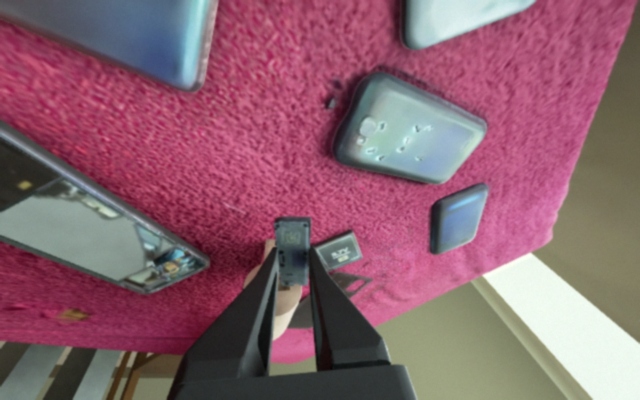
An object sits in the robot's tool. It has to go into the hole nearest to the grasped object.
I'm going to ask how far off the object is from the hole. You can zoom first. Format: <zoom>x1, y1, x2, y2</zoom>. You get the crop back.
<zoom>220, 180, 380, 340</zoom>
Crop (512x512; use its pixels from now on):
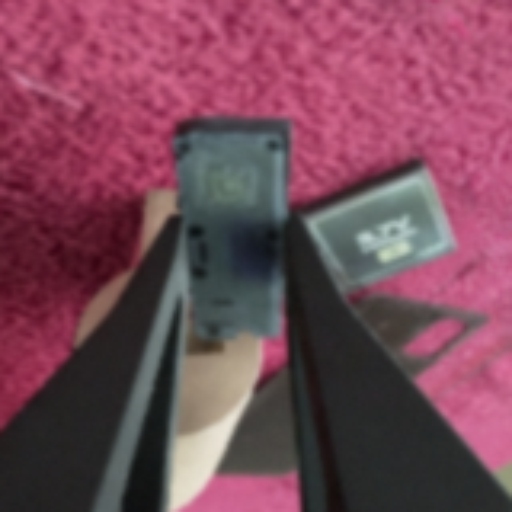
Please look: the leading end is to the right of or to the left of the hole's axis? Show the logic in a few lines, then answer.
Leading end at (238, 333), hole at (171, 341)
Gap along the axis ≈ 7.4 mm
Pushed straight in, it lands at (232, 349)
Its miss has a component of 59.7 px to the right
Scale that way ≈ 4.08 px/mm
Offset = 59.7 / 4.08 = 14.6 mm
So: right
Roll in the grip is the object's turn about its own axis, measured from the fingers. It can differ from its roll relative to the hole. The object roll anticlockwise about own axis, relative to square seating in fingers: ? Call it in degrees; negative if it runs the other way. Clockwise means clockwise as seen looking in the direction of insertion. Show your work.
Across its leading end, its midline runs from (200, 331) to (276, 334)
Square in the fingers, that would run from (200, 335) to (276, 331)
So it's rolled about 5° clockwise
So: -5
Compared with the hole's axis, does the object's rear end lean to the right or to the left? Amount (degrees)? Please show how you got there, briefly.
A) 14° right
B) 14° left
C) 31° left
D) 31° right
Leading end at (238, 333)
50 mm back along its center line: (232, 186)
If it were straight, that would be at (293, 196)
The difference has a component of 61.3 px to the left
At about 5.05 px/mm, that's 61.3 / 5.05 = 12.1 mm
Its rear end leans asin(12.1 / 50) = 14° that way, so its leading end points to the right
So: B
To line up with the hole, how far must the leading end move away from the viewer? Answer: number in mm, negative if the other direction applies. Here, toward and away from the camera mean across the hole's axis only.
-3.1
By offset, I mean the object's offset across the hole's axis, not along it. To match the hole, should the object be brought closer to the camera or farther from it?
Closer
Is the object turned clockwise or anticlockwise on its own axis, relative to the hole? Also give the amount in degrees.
clockwise, 14°
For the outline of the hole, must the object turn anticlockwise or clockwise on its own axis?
anticlockwise
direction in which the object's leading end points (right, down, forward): [-0.05, 0.82, 0.58]
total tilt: 14°
